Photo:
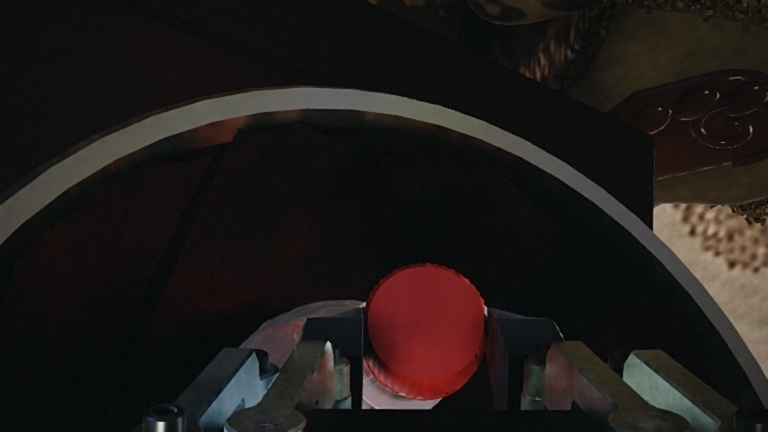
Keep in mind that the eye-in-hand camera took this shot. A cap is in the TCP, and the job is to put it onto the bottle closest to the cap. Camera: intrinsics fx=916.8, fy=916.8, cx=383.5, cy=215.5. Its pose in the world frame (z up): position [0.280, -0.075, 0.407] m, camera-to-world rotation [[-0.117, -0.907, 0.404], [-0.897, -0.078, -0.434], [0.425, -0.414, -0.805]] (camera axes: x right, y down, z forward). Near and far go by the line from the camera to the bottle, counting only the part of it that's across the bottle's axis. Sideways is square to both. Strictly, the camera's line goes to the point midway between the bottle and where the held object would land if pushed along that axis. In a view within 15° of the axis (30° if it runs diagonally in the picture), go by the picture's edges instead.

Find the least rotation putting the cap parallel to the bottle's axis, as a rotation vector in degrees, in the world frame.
[25, 3, 0]

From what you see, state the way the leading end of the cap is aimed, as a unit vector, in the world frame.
[0.05, -0.42, -0.91]

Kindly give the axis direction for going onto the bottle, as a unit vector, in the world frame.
[0.00, 0.00, -1.00]

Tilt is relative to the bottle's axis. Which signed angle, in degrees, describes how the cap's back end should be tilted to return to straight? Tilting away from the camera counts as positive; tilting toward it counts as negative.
+23°

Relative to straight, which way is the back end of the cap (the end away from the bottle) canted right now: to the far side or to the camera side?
Camera side

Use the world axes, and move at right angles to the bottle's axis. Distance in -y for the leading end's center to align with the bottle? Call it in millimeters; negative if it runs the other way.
0

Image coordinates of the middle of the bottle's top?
[399, 353]

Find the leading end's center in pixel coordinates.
[421, 339]

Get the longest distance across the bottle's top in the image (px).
125 px

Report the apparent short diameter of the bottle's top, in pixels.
105 px

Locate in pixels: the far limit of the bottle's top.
[442, 324]

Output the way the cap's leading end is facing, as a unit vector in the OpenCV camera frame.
[-0.02, 0.36, 0.93]

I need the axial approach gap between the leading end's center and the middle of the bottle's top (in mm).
12 mm

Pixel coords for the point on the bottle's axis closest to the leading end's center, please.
[421, 338]

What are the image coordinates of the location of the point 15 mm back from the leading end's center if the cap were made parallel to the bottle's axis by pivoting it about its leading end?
[450, 320]

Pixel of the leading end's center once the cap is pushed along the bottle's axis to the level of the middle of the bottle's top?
[400, 354]

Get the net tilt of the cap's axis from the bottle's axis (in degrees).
25°
